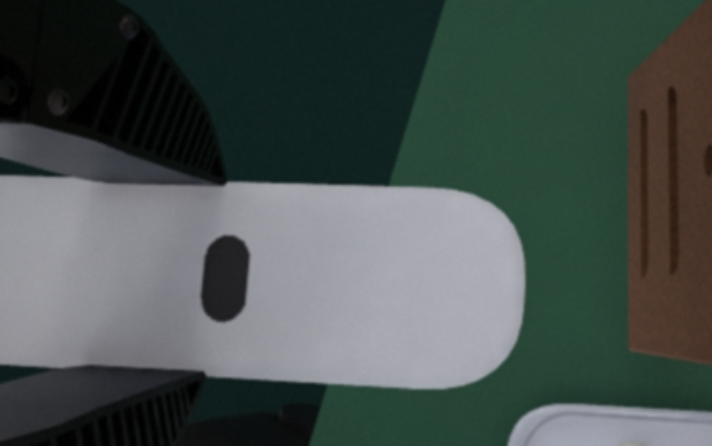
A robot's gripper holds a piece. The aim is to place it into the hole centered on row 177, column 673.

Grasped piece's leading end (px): [523, 290]
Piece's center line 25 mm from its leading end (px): [396, 285]
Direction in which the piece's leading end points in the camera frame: [0.99, 0.02, -0.13]
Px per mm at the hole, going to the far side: 1.5
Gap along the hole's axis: 30.9 mm
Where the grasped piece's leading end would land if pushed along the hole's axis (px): [678, 295]
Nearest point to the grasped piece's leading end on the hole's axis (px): [524, 170]

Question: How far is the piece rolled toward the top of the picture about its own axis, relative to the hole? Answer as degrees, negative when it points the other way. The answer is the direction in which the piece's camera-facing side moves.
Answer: -3

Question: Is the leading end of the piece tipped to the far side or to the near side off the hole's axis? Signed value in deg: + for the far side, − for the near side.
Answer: -15

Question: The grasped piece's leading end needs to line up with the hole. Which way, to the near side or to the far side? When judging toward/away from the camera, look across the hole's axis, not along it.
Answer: Far side
